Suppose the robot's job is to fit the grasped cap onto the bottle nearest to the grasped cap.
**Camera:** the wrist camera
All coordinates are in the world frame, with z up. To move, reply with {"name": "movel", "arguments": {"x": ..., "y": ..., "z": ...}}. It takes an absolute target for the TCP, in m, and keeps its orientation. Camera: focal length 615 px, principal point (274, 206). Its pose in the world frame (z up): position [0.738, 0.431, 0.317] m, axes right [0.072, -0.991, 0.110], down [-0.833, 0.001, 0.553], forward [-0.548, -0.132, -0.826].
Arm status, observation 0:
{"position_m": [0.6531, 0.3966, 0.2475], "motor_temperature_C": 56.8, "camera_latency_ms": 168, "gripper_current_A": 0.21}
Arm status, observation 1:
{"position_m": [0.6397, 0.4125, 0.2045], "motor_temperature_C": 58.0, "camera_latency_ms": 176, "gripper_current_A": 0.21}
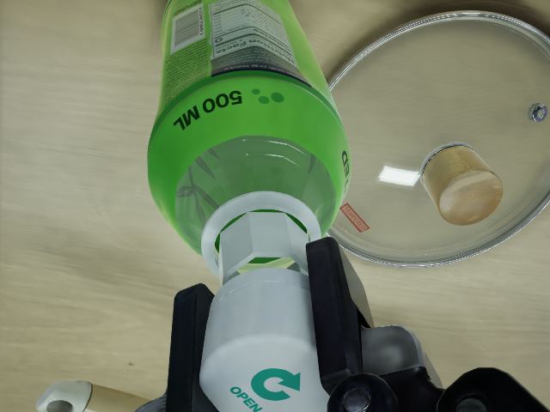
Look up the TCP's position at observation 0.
[0.6531, 0.3966, 0.2475]
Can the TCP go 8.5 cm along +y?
{"name": "movel", "arguments": {"x": 0.6397, "y": 0.4975, "z": 0.2045}}
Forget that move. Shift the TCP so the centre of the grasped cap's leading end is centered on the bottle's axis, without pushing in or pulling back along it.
{"name": "movel", "arguments": {"x": 0.6400, "y": 0.4125, "z": 0.2045}}
